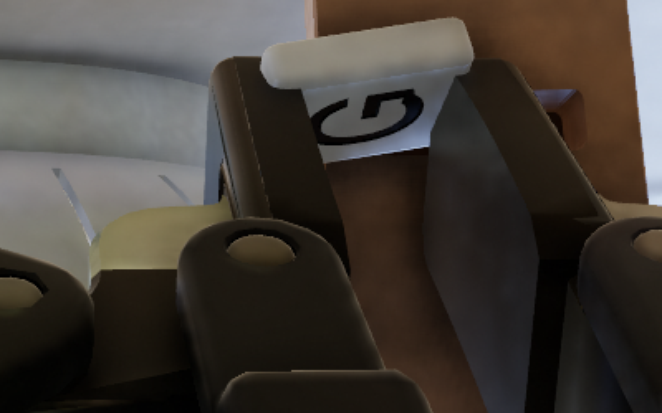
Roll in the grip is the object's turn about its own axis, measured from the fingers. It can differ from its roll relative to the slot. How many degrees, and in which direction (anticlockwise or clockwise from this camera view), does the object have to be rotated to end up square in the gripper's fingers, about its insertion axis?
9°, clockwise

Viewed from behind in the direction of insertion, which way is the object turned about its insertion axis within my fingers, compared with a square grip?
Anticlockwise

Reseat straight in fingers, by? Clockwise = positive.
+9°

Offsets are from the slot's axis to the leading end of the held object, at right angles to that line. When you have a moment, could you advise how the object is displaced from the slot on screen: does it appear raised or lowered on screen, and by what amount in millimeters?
Lowered, 2.3 mm

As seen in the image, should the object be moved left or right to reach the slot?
Right

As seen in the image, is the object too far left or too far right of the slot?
Too far left

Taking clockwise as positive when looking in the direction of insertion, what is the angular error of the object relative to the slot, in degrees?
-9°

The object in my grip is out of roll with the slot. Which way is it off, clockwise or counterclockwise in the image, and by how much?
Counterclockwise, by 9°.

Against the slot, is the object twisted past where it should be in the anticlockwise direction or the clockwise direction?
anticlockwise

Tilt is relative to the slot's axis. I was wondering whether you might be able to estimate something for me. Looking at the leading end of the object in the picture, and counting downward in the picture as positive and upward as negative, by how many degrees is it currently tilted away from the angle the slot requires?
+15°

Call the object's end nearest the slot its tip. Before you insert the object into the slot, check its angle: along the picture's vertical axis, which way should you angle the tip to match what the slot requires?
Up

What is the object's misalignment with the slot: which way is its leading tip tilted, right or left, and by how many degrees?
Left, 3 degrees

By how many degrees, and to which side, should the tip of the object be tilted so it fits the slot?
3° to the right
